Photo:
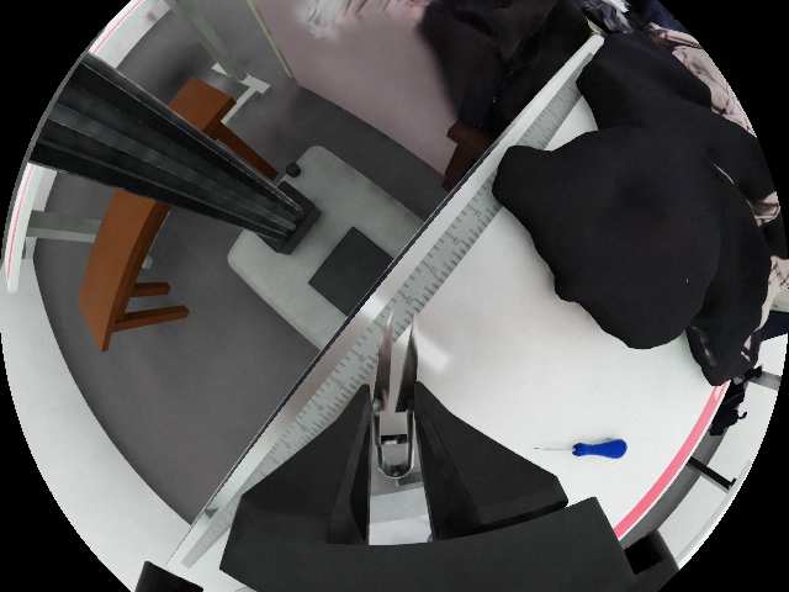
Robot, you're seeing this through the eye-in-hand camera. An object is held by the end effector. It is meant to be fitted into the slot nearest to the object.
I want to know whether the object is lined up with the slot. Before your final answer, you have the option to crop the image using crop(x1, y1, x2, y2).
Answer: crop(330, 380, 490, 540)
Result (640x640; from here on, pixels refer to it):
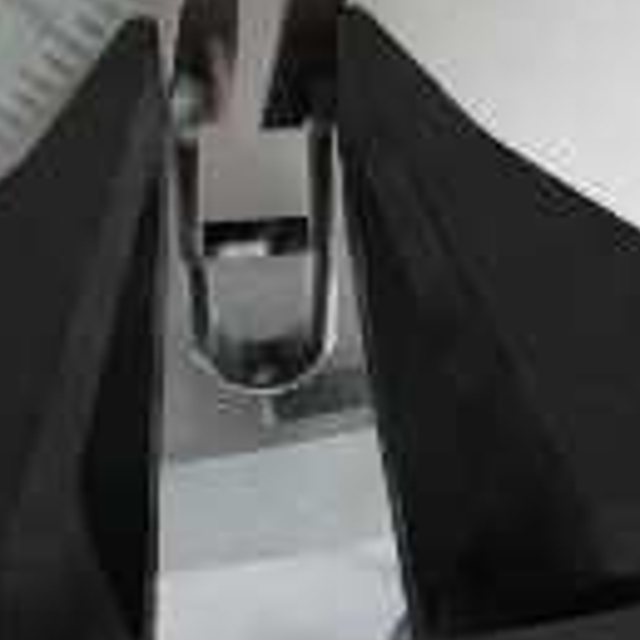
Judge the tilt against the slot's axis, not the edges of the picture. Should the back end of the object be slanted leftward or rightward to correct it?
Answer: It should be slanted leftward.
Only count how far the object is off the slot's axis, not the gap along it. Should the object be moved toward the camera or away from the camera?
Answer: toward the camera
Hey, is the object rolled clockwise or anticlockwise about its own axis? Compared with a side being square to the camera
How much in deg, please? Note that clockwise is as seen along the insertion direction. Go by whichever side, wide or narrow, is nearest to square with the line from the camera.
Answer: Anticlockwise, 3 degrees
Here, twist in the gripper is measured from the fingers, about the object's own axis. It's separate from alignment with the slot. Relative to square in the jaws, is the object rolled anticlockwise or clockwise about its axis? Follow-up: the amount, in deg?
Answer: 0 degrees
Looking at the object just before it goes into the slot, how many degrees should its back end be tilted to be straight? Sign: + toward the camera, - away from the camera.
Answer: -25°
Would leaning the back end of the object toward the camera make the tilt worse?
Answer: Yes
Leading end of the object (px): [262, 371]
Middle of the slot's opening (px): [332, 391]
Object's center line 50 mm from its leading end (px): [262, 184]
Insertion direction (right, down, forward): [0.26, 0.96, 0.05]
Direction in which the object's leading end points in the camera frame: [0.00, 0.90, 0.43]
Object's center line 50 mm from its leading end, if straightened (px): [164, 100]
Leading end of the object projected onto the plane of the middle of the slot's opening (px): [270, 392]
